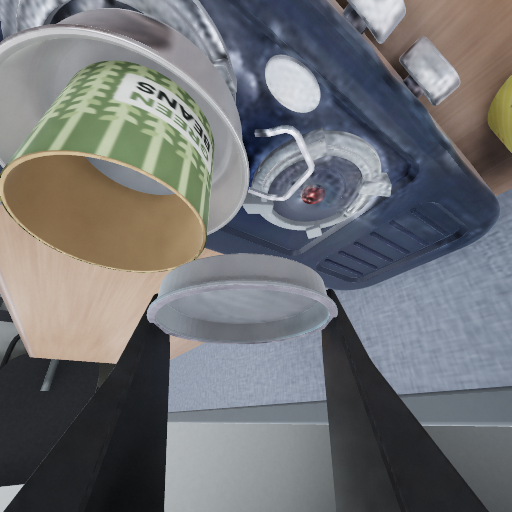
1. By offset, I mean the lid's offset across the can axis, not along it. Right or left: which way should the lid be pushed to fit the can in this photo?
It should be pushed to the left.

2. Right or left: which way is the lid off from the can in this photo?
It's off to the right.

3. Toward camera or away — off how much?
2 mm away from the camera.

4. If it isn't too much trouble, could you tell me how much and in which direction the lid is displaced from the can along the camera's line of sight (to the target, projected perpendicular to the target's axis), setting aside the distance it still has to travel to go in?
2 mm away from the camera

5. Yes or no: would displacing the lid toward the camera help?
Yes
